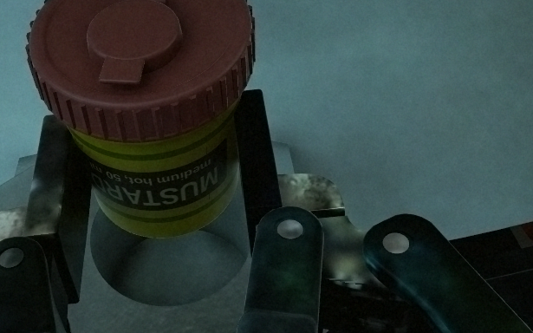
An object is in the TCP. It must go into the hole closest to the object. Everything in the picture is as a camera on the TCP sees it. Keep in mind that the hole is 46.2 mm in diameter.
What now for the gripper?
It's lined up and straight, so slide it straight in.

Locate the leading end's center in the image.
(166, 178)

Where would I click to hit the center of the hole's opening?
(171, 230)

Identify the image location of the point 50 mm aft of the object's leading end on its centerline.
(142, 39)

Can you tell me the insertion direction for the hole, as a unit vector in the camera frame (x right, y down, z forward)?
[0.06, 0.69, 0.72]

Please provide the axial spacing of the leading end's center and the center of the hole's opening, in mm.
24 mm

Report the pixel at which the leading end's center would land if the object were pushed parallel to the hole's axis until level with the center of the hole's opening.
(174, 227)

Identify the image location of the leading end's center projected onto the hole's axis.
(163, 181)
